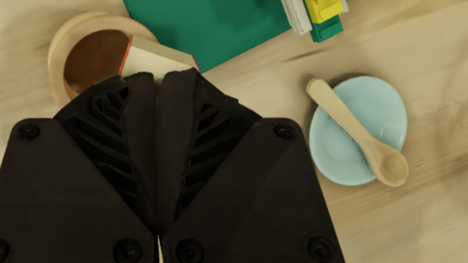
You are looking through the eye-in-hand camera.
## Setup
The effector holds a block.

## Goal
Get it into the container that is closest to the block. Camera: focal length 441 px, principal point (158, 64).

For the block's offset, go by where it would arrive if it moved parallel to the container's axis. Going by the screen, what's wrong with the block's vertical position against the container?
It's high
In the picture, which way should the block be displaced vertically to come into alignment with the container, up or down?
Down
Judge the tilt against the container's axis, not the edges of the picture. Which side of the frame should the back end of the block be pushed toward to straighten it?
Right
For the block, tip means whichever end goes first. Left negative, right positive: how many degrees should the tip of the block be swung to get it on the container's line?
-13°
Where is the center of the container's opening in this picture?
(110, 74)
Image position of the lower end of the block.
(152, 73)
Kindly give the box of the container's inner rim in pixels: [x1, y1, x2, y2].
[64, 29, 154, 118]
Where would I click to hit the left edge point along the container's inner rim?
(63, 76)
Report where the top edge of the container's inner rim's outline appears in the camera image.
(109, 29)
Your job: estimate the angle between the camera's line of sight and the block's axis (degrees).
14
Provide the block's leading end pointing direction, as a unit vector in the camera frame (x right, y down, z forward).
[-0.02, -0.21, 0.98]
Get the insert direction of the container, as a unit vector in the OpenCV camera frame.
[-0.24, -0.14, 0.96]
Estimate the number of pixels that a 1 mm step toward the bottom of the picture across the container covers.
2.0
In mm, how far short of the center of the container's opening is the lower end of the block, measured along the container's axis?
Unclear when looking along the axis: probably 0 to 21 mm. A look from the side would help.
